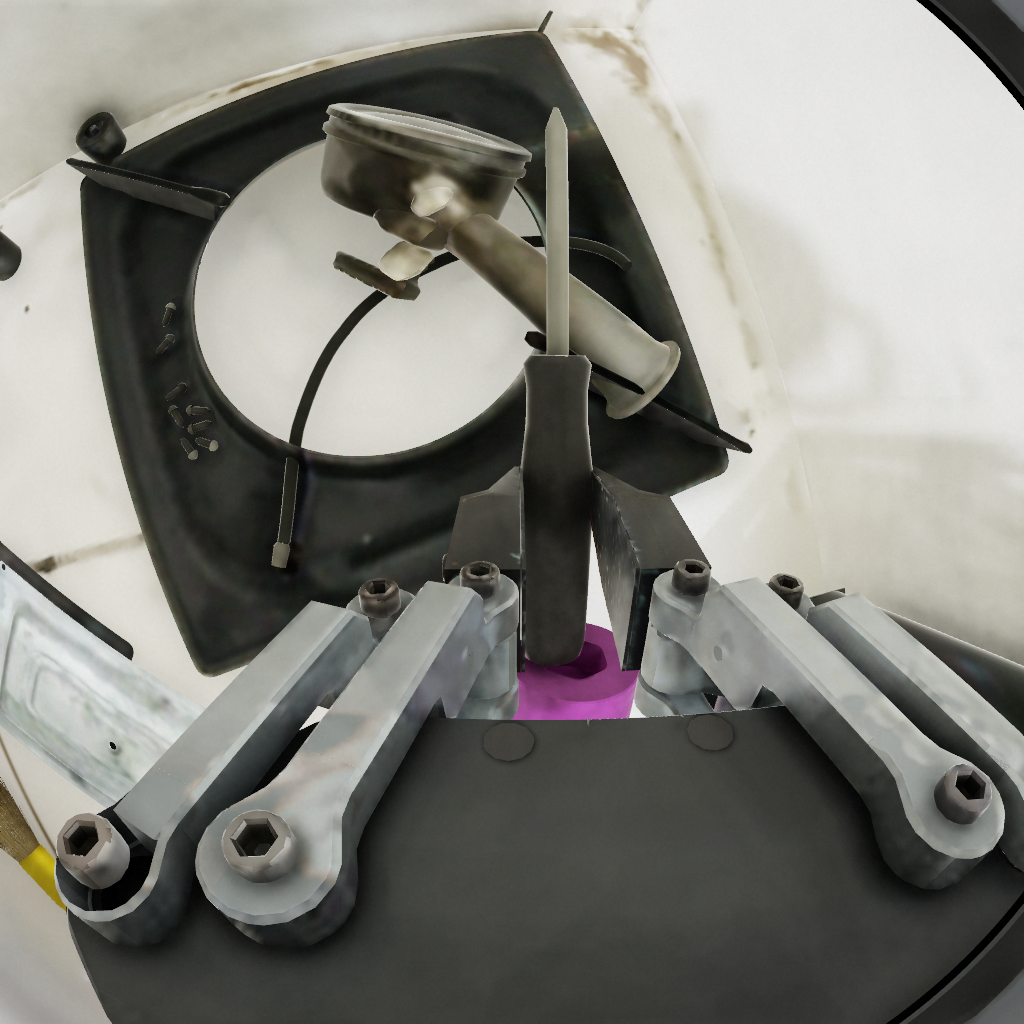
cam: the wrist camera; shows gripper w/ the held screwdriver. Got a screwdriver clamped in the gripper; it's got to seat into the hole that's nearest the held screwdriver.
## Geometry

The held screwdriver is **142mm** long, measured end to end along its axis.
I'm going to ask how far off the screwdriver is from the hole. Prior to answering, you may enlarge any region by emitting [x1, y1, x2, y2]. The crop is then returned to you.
[410, 410, 780, 780]
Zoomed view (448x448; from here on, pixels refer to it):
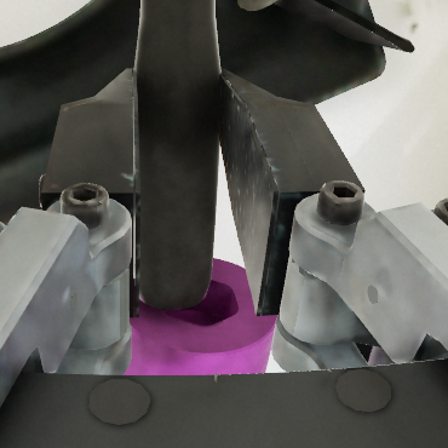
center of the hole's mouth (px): (198, 299)
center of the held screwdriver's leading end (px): (170, 295)
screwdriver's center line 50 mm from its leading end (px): (176, 84)
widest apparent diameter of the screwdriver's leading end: 71 px
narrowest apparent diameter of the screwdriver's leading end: 39 px
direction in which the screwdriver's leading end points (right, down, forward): [0.00, 0.95, 0.31]
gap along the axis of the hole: 1 mm
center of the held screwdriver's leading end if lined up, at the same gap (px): (199, 295)
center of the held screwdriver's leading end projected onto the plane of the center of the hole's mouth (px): (170, 299)
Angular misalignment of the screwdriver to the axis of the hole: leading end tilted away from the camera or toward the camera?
toward
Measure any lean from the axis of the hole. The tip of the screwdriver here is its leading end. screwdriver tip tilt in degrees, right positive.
3
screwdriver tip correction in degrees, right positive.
-3
